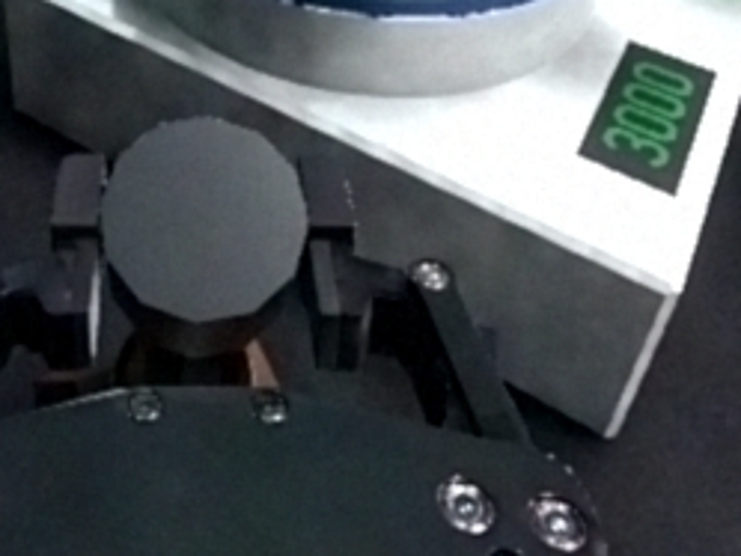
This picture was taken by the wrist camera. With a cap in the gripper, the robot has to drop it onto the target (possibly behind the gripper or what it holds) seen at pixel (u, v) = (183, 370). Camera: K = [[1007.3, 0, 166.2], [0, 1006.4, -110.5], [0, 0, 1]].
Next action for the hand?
Swing the cap's back end 19.9° away from the camera, pivoting on its lower end. Shift the cap 2.1 mm left and 15.3 mm toward the camera. Then slide it straight on.
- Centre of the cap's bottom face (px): (200, 256)
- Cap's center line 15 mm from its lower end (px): (202, 227)
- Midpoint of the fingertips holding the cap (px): (200, 206)
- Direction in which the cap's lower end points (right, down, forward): [0.00, 0.61, 0.79]
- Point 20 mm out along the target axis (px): (186, 299)
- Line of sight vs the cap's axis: 18.0°
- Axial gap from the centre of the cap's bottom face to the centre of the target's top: 11.6 mm
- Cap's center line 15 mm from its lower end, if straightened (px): (202, 200)
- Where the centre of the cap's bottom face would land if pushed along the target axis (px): (198, 296)
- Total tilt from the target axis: 19.9°
